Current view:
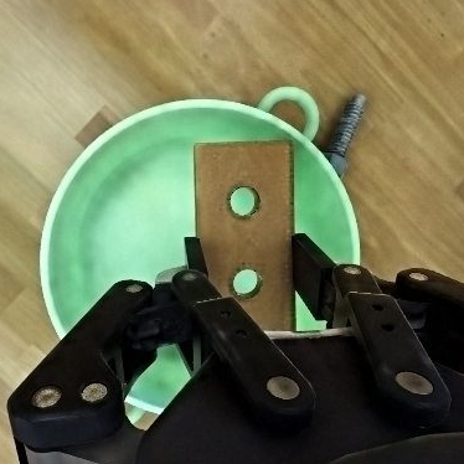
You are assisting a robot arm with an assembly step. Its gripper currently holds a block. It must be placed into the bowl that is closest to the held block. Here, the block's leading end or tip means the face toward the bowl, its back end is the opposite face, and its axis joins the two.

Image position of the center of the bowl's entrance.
(204, 265)
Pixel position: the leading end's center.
(241, 242)
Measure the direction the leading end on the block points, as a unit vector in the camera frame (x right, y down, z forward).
[0.01, -0.05, 1.00]
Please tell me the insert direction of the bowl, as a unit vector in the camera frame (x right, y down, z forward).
[-0.06, -0.09, 0.99]
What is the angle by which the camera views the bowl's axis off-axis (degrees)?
14
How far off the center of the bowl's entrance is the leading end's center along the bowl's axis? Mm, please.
Hard to tell from nearly end-on: roughly 0 to 18 mm. A side view would settle it.
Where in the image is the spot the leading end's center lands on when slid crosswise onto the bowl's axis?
(206, 267)
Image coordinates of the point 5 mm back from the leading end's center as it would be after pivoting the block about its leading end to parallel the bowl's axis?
(244, 243)
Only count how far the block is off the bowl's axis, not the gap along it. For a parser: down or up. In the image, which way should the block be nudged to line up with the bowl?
down
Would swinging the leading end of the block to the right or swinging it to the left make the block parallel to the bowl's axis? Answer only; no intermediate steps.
Left
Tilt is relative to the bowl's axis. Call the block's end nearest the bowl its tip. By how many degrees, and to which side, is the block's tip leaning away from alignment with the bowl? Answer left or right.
4 degrees, right
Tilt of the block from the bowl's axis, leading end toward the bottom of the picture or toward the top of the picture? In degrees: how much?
2° down
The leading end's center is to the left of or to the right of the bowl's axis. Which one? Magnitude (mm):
16 mm right
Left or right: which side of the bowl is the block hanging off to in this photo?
right
